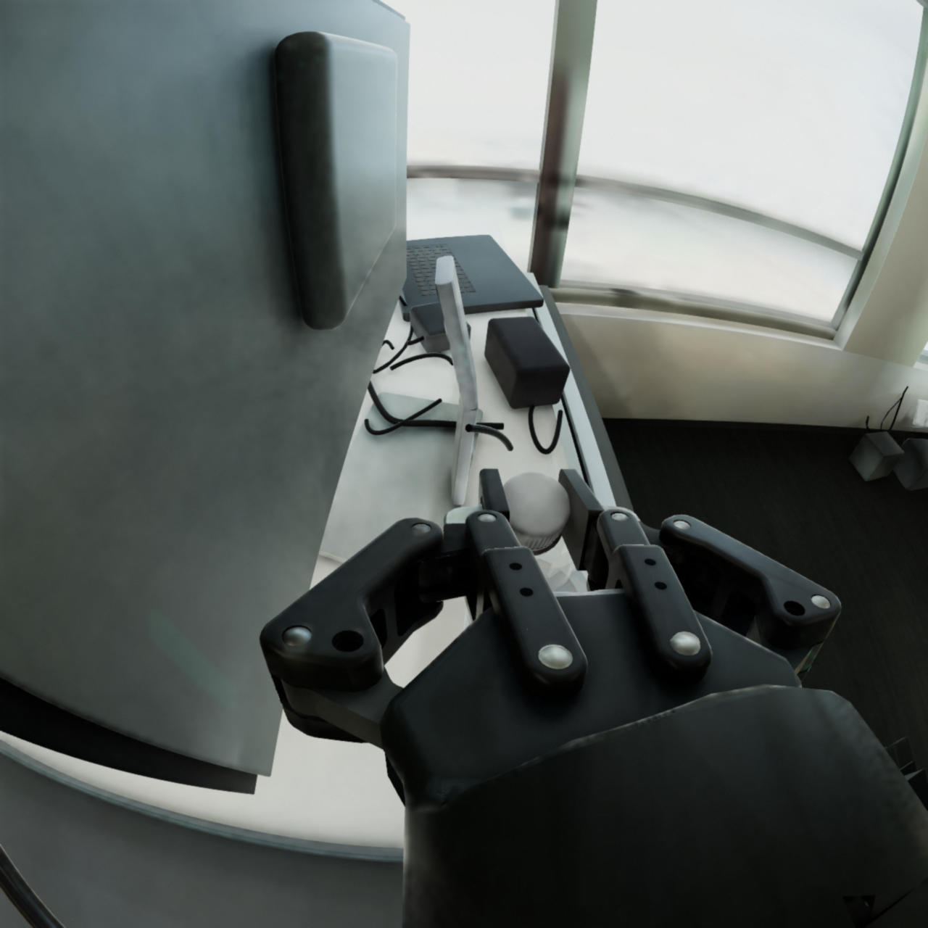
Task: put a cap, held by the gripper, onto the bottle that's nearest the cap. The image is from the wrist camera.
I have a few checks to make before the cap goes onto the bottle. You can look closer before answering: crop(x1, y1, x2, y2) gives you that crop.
crop(420, 460, 600, 640)
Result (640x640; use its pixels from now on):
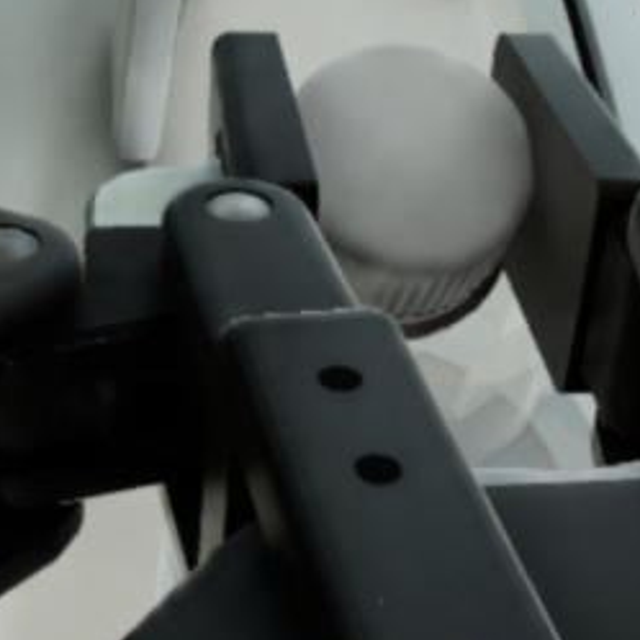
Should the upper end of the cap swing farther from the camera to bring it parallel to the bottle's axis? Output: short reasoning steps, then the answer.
If it were straight, the cap would be seen about 37° from end-on
It's seen about 27° from end-on
Its upper end leans 37 - 27 = 10° closer to the camera, so its bottom points farther from the camera
Final answer: yes
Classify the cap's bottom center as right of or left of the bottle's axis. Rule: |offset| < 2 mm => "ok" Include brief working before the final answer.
Bottom at (381, 222), bottle at (450, 288)
Gap along the axis ≈ 18.5 mm
Pushed straight on, it lands at (357, 316)
Its miss has a component of 81.7 px left
Scale that way ≈ 8.61 px/mm
Offset = 81.7 / 8.61 = 9.5 mm
Final answer: left
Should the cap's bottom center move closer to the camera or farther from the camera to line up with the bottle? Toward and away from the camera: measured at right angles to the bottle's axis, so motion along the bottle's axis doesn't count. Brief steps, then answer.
Bottom at (381, 222), bottle at (450, 288)
Gap along the axis ≈ 18.5 mm
Pushed straight on, it lands at (357, 316)
Its miss has a component of 53.0 px closer to the camera
Scale that way ≈ 7.12 px/mm
Offset = 53.0 / 7.12 = 7.4 mm
Final answer: farther
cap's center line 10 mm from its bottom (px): (398, 179)
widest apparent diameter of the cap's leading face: 259 px
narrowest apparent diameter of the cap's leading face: 230 px
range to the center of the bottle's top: 19.1 cm
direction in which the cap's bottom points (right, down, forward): [-0.05, 0.54, 0.84]
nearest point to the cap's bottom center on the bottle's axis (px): (482, 193)
